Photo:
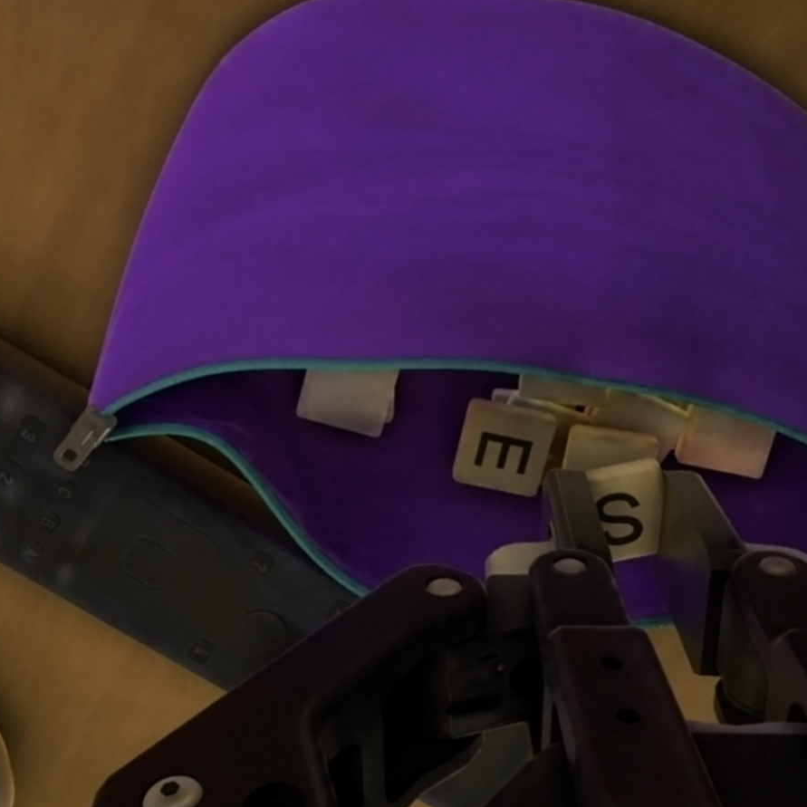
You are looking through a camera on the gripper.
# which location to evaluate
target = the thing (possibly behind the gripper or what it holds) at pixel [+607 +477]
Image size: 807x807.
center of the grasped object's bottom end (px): [615, 507]
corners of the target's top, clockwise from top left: [572, 431], [661, 443], [641, 520], [556, 509]
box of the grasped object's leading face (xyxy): [558, 455, 670, 557]
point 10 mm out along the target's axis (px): [614, 499]
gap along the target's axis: 18.5 mm
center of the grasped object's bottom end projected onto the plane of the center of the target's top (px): [602, 464]
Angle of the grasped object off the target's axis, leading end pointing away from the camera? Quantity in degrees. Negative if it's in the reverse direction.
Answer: 1
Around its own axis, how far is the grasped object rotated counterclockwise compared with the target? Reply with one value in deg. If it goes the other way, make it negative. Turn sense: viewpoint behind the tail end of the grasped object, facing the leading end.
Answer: 21
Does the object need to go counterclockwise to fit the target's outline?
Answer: No
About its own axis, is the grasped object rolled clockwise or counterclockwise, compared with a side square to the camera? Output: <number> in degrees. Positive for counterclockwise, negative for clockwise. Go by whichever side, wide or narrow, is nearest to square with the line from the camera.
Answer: -7
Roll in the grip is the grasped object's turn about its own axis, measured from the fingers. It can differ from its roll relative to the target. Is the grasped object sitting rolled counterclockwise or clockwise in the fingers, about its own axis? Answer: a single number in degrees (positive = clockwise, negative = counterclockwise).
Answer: -14
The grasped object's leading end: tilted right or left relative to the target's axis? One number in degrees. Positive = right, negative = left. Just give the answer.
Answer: -1
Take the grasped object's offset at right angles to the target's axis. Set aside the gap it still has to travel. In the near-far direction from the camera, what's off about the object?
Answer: It's too near the camera.
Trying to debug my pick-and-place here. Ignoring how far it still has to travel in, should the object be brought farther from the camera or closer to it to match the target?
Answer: Farther
